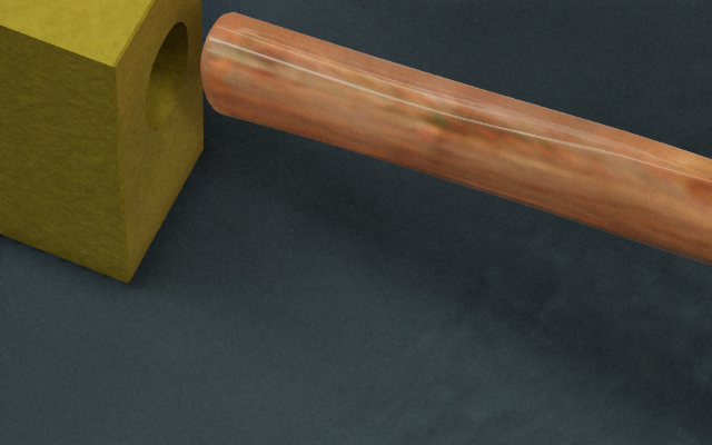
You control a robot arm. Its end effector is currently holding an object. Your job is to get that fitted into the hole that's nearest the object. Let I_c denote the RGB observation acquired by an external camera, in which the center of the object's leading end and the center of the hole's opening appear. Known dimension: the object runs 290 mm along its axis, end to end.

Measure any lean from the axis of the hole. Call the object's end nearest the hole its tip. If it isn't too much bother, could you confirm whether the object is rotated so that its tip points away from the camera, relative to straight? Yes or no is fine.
Yes

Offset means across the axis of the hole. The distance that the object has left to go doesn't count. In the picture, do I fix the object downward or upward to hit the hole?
Fix it downward in the picture.

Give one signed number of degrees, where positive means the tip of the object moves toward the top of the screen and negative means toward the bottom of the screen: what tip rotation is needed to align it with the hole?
3

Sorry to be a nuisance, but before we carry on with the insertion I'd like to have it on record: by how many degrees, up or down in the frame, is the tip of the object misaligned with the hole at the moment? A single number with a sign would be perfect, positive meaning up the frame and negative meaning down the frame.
-3°

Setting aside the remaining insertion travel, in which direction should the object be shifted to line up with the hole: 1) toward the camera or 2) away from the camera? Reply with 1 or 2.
2

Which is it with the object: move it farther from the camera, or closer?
Move it farther from the camera, 4 mm.

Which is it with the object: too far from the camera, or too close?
Too close to the camera, 4 mm.
